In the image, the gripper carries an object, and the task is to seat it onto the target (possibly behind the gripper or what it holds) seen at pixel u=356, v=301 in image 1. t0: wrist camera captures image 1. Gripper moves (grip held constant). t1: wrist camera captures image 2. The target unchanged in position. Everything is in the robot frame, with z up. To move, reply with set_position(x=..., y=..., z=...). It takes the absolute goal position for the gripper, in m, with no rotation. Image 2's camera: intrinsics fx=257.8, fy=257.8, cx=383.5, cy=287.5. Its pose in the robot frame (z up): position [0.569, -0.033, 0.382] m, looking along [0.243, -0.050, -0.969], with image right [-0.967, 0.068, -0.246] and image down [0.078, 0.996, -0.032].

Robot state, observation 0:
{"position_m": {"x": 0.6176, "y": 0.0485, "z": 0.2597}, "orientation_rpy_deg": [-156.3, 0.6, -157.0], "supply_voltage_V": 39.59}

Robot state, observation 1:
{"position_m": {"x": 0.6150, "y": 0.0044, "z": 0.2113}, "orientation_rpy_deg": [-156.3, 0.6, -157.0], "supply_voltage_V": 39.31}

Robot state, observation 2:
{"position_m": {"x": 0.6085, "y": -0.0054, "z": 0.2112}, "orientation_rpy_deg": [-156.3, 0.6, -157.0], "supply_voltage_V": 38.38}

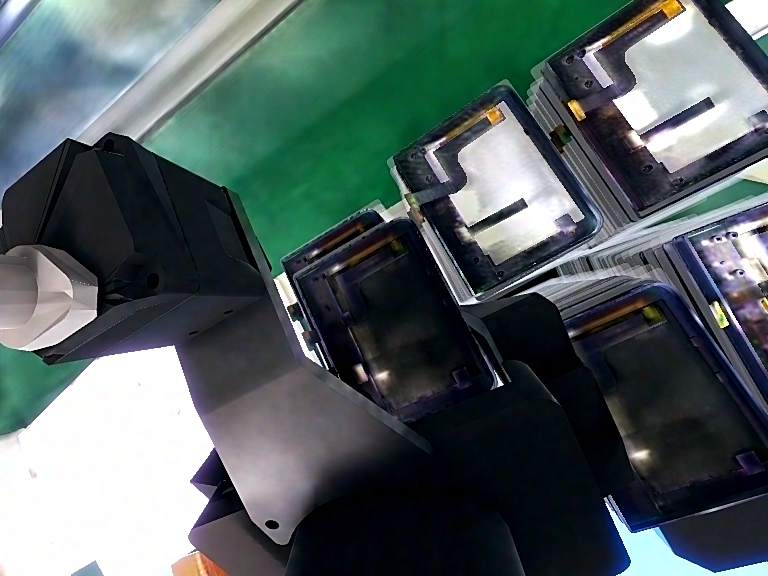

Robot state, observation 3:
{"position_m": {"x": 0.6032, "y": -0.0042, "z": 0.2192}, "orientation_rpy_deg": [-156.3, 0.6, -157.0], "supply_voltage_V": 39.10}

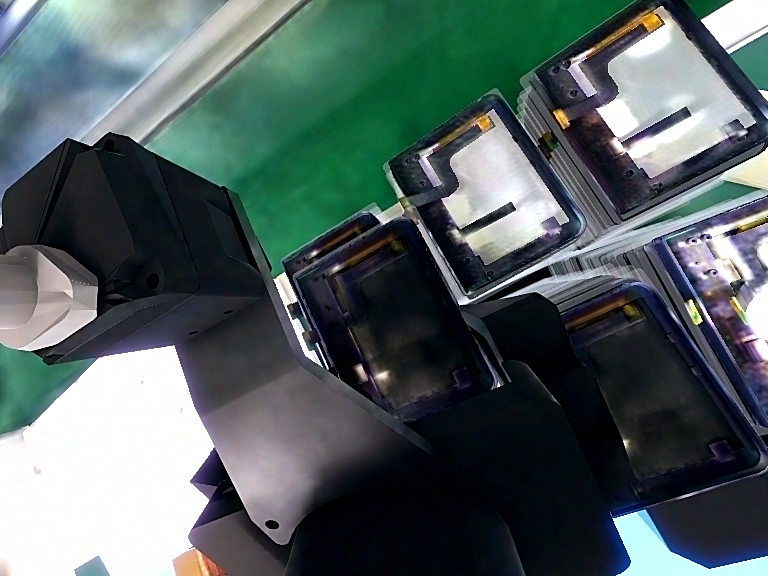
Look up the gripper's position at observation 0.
{"x": 0.6176, "y": 0.0485, "z": 0.2597}
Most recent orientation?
[-156.3, 0.6, -157.0]
